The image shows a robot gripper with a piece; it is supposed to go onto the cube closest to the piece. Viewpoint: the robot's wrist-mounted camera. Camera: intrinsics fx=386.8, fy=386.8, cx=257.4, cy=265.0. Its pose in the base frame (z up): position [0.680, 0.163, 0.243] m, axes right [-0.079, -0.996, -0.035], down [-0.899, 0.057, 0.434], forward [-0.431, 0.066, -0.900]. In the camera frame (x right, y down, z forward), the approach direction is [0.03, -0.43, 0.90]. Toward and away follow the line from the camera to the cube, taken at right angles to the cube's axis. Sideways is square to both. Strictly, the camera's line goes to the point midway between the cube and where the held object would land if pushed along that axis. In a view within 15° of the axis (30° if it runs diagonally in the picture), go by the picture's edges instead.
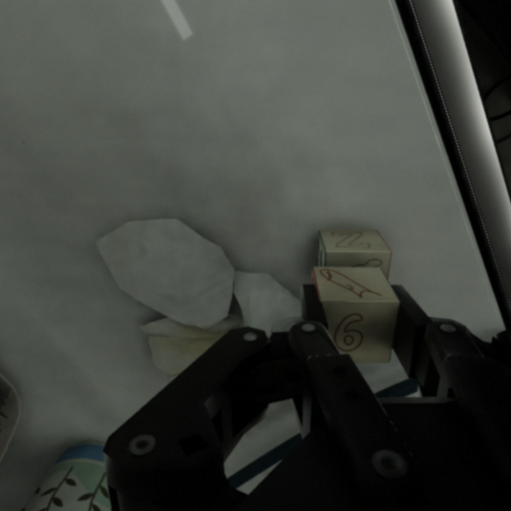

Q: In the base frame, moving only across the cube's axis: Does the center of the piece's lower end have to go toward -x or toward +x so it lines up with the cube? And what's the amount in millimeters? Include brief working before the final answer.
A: Move to the right ≈ 7.6 mm, along [0.32, -0.95, 0.00]
Move further from the camera ≈ -1.3 mm, along [-0.95, -0.32, 0.00]
x: 7.6 × 0.32 + -1.3 × -0.95 = 3.7 mm
=> +x, 3.7 mm

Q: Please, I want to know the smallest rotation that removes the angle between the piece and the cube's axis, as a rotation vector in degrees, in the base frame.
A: [0, 0, 0]

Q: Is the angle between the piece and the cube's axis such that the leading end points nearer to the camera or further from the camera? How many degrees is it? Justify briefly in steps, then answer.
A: If it were straight, the piece would be seen about 32° from end-on
It's seen about 32° from end-on
Its tail end leans 32 - 32 = 0°
=> 0°

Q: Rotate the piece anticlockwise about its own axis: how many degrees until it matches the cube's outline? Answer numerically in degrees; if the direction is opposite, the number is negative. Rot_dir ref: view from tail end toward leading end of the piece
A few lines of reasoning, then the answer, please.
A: Across its leading end, its midline runs from [310, 295] to [376, 295]
Matched to the cube, that would run from [310, 295] to [376, 295]
So it's rolled about 0°
=> 0

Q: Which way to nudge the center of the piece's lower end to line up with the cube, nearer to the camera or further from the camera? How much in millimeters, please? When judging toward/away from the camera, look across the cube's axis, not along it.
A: Nearer, 1.3 mm

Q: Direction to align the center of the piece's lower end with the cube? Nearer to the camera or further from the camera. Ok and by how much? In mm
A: Nearer, 1.3 mm

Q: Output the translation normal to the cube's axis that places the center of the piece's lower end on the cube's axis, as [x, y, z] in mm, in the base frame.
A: [3.6, -6.8, 0.0]

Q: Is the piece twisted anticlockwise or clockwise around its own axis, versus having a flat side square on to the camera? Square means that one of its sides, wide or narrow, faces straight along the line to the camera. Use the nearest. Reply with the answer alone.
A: Clockwise

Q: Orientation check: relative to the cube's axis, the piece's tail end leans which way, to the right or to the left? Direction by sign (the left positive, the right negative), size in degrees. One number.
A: 0

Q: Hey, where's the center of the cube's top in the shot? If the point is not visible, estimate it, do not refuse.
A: [355, 280]

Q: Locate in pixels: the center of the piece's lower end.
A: [343, 295]

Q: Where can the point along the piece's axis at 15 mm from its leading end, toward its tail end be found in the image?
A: [349, 313]

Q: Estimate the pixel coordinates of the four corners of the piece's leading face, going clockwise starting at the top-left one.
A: [312, 266], [380, 266], [372, 322], [308, 321]

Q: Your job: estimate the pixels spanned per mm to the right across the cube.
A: 2.2

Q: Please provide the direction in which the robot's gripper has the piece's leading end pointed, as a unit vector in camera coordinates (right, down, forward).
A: [0.03, -0.44, 0.90]

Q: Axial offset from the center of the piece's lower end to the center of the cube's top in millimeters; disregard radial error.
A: 7.0 mm

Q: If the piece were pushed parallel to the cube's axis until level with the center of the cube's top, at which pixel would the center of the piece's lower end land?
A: [341, 287]
